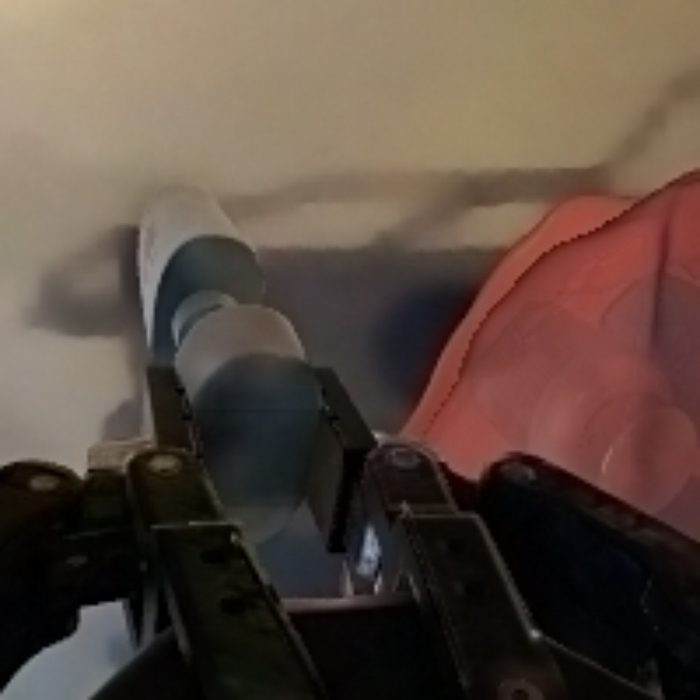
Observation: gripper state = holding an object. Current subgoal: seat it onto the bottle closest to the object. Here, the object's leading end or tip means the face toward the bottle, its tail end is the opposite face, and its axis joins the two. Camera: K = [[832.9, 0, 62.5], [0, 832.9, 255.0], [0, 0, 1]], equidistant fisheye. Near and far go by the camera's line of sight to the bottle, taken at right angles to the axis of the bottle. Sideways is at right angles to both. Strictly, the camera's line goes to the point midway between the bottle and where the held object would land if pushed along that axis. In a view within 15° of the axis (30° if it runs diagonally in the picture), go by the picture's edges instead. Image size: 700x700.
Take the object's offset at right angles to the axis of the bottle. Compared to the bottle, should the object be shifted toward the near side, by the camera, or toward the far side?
Toward the near side, 5.9 mm.

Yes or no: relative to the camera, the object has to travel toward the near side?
Yes

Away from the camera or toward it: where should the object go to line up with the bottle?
Toward it

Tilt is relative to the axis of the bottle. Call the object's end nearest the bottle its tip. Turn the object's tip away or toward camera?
away

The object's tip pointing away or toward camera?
toward

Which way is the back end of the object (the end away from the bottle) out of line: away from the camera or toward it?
Away from the camera
